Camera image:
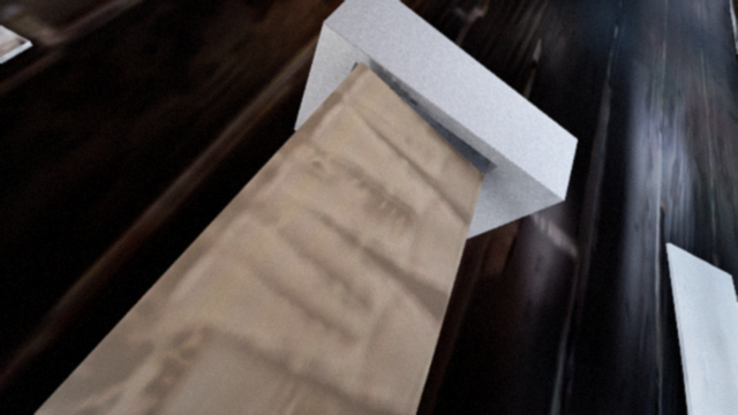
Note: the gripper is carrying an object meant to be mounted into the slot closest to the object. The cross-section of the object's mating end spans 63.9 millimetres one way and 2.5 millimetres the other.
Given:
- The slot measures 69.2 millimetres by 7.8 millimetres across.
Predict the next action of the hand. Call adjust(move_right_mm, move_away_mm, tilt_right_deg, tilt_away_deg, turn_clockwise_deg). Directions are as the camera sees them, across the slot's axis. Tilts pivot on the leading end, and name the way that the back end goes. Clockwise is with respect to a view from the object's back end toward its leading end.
adjust(-0.5, 4.6, -1, 8, -8)
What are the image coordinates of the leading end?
(424, 123)
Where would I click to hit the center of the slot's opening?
(424, 121)
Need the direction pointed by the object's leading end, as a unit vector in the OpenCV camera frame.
[0.40, -0.71, 0.59]
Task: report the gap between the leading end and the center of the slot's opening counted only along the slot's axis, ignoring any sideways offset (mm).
5
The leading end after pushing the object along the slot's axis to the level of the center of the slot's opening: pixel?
(429, 114)
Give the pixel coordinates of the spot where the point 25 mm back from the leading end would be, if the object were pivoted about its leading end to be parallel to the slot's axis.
(397, 170)
